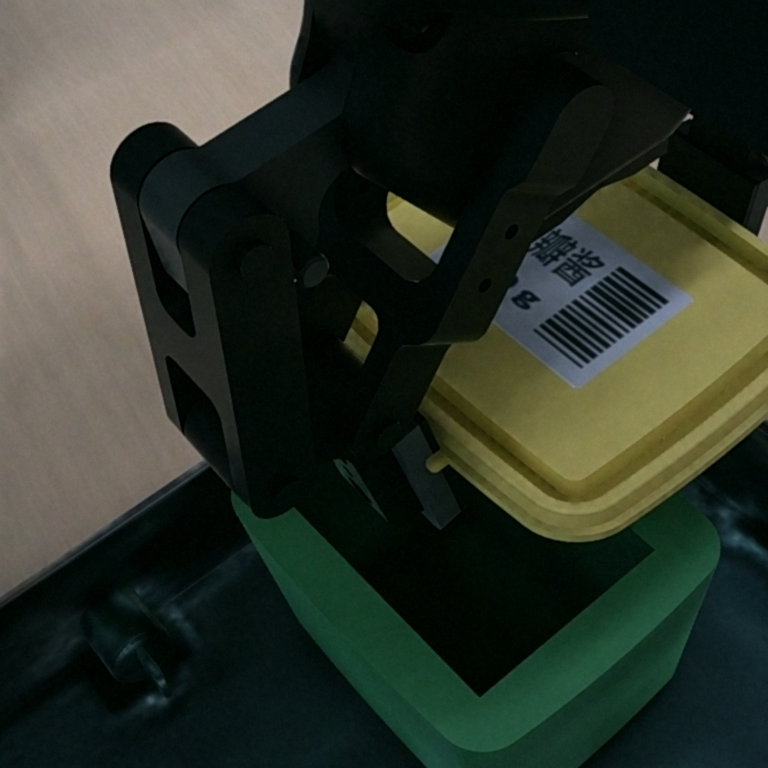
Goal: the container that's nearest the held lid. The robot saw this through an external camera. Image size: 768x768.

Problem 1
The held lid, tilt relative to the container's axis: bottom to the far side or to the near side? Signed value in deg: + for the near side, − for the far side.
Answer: -1.0
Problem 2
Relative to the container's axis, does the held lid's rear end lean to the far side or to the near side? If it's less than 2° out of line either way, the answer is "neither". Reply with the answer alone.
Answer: neither
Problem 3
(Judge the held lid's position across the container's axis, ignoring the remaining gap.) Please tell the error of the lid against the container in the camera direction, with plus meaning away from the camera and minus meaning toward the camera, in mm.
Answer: +21.3 mm
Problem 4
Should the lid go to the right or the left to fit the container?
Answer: It should go to the left.
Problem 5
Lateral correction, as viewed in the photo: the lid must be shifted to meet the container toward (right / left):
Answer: Left
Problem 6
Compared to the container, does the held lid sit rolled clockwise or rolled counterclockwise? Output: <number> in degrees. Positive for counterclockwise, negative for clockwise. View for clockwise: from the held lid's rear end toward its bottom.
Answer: 1.5
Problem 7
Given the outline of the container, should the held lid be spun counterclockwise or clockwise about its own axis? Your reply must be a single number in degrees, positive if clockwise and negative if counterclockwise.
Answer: 1.5
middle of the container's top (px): x=466, y=515
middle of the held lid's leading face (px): x=542, y=312
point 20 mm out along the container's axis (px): x=460, y=456
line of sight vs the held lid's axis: 40.7°
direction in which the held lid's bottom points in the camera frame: [0.11, 0.61, 0.78]
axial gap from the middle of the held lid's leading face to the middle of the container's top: 34.8 mm
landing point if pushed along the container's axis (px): x=544, y=424
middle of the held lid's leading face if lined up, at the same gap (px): x=455, y=408
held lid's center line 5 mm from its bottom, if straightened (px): x=542, y=293
